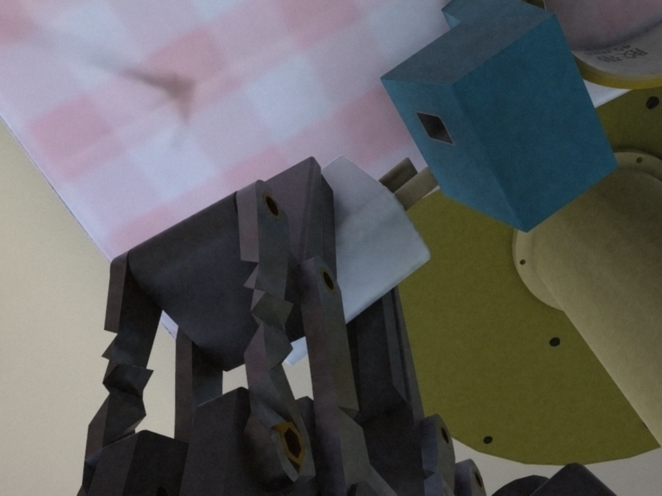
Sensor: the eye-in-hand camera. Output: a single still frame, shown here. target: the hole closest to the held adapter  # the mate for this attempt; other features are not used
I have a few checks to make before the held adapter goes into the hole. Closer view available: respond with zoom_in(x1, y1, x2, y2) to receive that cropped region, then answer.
zoom_in(270, 40, 550, 320)
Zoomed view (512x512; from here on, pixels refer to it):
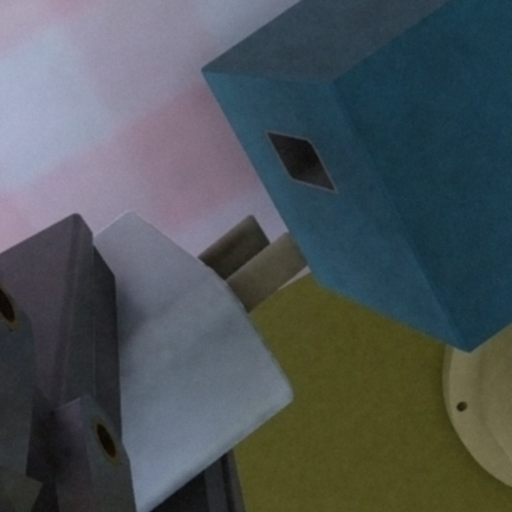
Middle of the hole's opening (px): (299, 160)
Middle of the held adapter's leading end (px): (281, 237)
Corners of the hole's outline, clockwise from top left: (266, 131), (309, 141), (336, 191), (291, 178)
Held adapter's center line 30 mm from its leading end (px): (132, 349)
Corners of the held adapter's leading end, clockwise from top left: (252, 210), (291, 231), (311, 265), (271, 242)
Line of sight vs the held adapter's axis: 77°
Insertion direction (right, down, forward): [0.82, -0.57, 0.07]
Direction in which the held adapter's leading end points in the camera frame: [0.80, -0.60, 0.04]

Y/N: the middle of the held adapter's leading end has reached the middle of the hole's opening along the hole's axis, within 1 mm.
No
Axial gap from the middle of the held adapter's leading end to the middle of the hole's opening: 9.8 mm
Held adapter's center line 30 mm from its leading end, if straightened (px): (129, 343)
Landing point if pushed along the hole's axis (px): (329, 203)

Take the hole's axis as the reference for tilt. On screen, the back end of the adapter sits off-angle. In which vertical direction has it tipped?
Down

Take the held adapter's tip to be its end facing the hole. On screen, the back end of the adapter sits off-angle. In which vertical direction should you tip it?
Up

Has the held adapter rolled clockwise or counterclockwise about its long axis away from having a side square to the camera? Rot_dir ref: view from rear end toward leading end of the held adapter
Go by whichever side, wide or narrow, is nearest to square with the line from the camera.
Clockwise

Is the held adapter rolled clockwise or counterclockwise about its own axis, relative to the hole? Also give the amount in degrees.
Clockwise, 5°

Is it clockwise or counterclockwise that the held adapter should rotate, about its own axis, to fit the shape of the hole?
Counterclockwise

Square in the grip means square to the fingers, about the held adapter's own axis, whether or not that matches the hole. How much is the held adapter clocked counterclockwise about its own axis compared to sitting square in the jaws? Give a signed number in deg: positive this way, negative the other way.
3

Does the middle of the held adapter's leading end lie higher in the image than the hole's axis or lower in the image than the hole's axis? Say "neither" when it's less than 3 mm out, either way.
Lower

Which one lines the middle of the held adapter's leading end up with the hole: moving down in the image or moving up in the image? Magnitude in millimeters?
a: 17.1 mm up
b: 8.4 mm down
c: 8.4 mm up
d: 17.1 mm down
c

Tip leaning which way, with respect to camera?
Toward the camera.

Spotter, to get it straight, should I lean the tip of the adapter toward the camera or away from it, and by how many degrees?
Away from the camera, 2°
